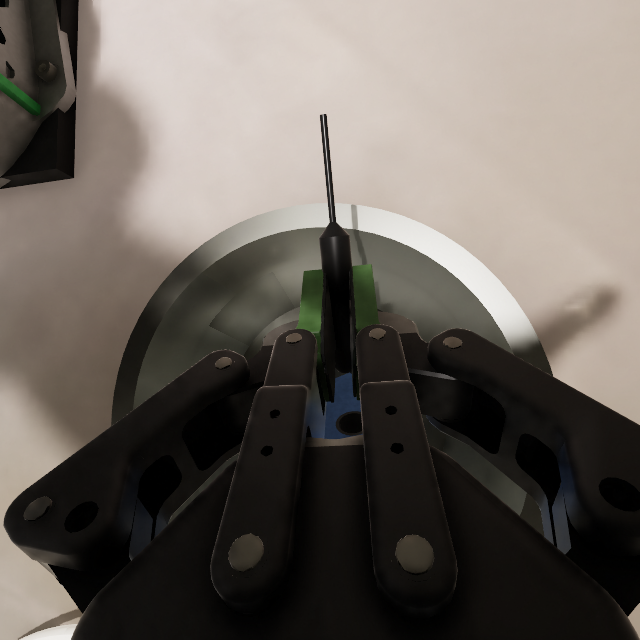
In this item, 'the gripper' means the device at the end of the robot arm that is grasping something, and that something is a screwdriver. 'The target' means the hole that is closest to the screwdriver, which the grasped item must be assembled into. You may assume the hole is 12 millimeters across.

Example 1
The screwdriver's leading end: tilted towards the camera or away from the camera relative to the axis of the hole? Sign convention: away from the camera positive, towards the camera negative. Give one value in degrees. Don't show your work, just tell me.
-15
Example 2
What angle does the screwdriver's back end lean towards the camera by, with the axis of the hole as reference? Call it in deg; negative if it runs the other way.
-15
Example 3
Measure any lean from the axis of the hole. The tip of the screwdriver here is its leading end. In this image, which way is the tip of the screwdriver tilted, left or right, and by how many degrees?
Left, 2 degrees
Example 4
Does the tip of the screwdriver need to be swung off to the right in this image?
Yes.
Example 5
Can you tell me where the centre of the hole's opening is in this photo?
x=353, y=422
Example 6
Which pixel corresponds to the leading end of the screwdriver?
x=346, y=370
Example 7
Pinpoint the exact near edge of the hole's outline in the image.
x=354, y=433
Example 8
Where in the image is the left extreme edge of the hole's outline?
x=338, y=424
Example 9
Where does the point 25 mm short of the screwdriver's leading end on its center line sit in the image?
x=340, y=305
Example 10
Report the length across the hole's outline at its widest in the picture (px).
30
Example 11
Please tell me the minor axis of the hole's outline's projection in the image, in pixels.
20
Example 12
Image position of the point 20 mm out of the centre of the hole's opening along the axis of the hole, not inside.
x=348, y=383
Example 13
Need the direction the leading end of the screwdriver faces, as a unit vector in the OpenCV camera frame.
[0.10, 0.97, 0.20]
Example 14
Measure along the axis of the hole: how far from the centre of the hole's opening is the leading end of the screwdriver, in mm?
26.2 mm
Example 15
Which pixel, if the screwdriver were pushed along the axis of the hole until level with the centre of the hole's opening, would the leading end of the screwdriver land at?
x=353, y=423
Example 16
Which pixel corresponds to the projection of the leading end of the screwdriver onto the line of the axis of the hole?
x=346, y=369
